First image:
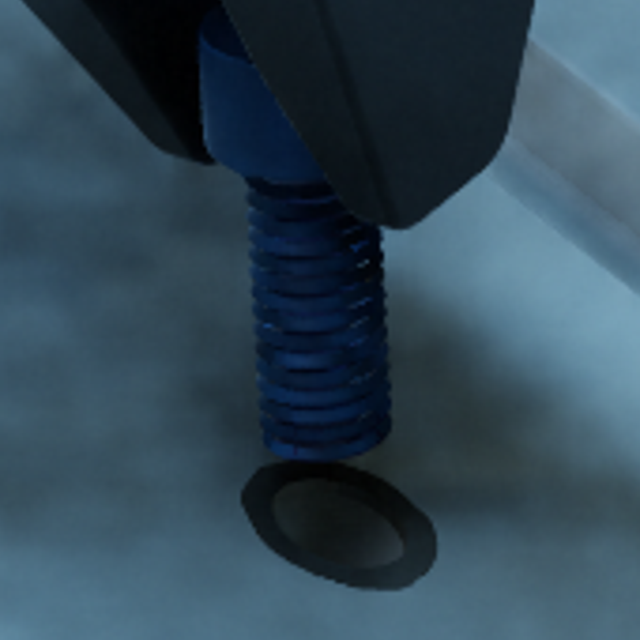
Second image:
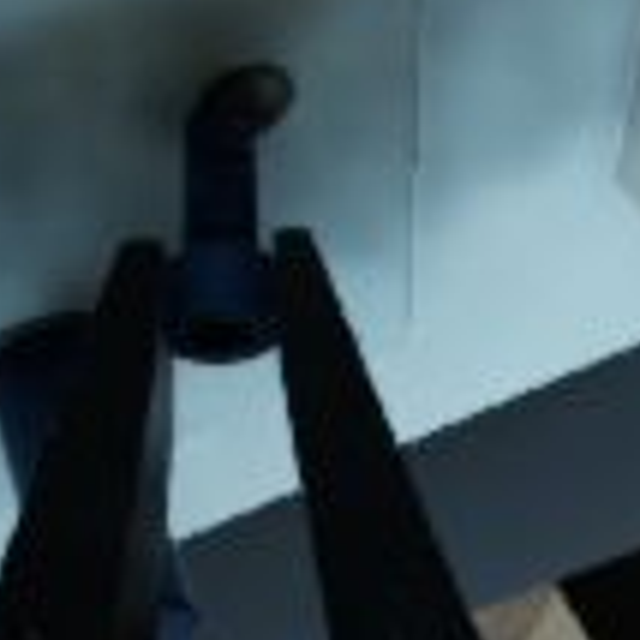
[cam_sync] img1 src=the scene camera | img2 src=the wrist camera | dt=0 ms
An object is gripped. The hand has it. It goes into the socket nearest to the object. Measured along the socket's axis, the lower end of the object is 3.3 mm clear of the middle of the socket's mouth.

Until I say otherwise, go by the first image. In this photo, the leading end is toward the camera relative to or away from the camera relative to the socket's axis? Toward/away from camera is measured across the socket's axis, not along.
Away

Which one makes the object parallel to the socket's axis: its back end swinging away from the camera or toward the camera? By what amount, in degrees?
Toward, 5°

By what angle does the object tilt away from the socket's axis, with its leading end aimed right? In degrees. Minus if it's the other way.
20

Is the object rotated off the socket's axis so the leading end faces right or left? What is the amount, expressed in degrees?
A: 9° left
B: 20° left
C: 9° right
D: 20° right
D

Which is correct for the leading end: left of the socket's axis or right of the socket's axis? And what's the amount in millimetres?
Left, 2.8 mm
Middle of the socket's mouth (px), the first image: (340, 523)
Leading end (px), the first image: (326, 432)
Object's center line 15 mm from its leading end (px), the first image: (314, 215)
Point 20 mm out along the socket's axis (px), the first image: (433, 268)
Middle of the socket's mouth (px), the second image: (246, 103)
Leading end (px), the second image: (219, 121)
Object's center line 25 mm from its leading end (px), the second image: (221, 311)
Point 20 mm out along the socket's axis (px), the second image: (309, 219)
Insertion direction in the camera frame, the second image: [-0.42, -0.63, 0.65]
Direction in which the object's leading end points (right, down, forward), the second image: [-0.09, -0.77, 0.63]
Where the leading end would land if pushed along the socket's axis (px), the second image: (210, 103)
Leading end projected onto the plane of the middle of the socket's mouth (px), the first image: (311, 474)

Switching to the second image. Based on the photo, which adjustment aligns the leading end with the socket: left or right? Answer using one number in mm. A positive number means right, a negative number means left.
3.9

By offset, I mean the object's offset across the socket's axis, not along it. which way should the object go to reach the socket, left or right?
right
